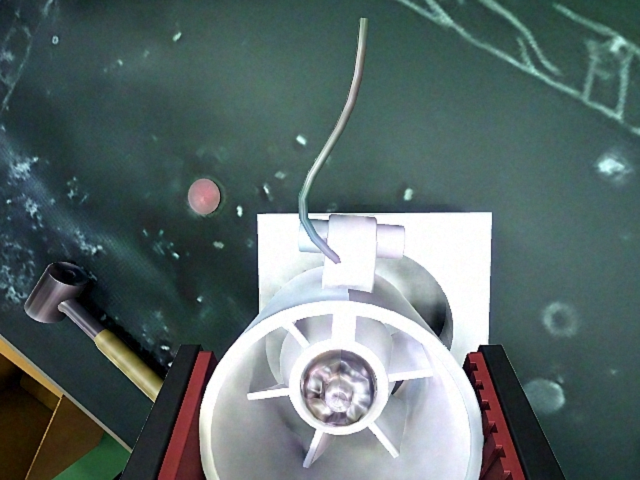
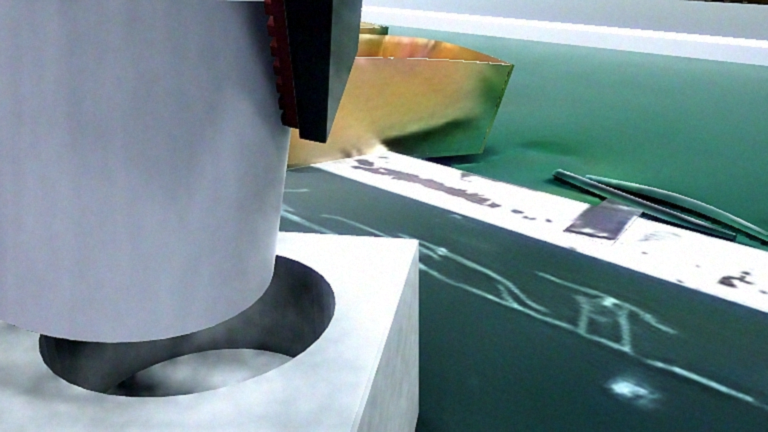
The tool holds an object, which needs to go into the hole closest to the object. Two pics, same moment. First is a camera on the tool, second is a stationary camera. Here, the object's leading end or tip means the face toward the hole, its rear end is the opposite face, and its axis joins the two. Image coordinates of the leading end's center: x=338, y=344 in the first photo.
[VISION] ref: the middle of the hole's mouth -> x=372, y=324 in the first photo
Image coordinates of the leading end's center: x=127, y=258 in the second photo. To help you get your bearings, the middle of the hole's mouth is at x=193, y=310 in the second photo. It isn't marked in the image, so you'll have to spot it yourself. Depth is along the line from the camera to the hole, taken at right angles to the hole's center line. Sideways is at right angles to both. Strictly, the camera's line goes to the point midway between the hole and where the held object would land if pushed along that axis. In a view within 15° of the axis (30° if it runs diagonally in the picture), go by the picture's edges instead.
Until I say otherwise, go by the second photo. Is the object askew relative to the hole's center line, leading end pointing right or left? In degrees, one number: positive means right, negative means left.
-9
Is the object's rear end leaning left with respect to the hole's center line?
No
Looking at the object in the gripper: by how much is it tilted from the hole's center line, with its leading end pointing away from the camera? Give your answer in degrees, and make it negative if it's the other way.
5
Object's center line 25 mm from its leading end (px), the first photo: x=338, y=376
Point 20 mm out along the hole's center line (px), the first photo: x=365, y=343
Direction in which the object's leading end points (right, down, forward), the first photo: [0.05, -0.07, 1.00]
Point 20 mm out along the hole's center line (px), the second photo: x=181, y=218
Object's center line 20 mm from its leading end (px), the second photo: x=129, y=162
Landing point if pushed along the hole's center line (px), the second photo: x=137, y=315
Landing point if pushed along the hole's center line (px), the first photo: x=344, y=333
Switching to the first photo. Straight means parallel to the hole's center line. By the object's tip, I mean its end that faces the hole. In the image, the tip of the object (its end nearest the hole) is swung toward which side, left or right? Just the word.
left
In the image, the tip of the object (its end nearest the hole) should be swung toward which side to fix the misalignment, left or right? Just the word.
right
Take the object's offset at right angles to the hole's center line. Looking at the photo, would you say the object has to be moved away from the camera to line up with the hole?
No
